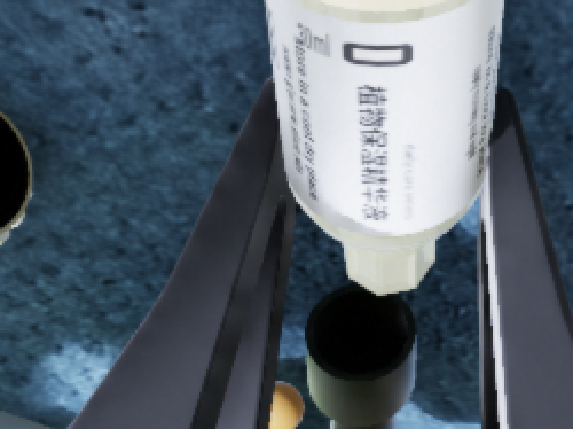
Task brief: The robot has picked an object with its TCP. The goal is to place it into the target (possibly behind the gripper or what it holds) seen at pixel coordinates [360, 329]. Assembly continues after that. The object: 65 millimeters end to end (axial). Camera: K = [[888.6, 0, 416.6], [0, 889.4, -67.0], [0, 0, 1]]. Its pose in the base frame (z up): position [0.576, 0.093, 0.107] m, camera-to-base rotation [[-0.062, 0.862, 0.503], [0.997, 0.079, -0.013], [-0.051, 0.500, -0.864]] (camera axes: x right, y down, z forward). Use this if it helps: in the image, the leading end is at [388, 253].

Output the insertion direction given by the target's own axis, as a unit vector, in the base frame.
[1.00, 0.05, 0.01]
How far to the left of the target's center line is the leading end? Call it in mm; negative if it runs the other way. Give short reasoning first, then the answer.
Leading end at [388, 253], target at [360, 329]
Gap along the axis ≈ 19.8 mm
Pushed straight in, it lands at [388, 338]
Its miss has a component of 27.9 px to the right
Scale that way ≈ 6.18 px/mm
Offset = 27.9 / 6.18 = 4.5 mm
Answer: -4.5
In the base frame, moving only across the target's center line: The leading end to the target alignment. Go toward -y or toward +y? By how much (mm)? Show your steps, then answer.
Move to the right ≈ -4.5 mm, along [-0.05, 0.99, -0.11]
Move further from the camera ≈ 1.7 mm, along [0.02, -0.10, -0.99]
y: -4.5 × 0.99 + 1.7 × -0.1 = -4.6 mm
Answer: 4.6 mm -y
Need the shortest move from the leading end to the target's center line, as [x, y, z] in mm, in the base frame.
[0.2, -4.7, -1.2]
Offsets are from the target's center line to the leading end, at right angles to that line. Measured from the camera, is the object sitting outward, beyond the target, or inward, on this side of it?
Inward
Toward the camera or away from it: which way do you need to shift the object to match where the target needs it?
Away
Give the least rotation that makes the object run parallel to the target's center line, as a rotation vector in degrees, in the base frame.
[0, -7, 0]
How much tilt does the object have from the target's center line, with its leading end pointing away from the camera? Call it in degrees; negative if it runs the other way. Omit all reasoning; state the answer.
7
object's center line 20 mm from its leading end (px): [387, 167]
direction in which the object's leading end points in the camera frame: [-0.01, 0.80, 0.60]
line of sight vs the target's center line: 37°
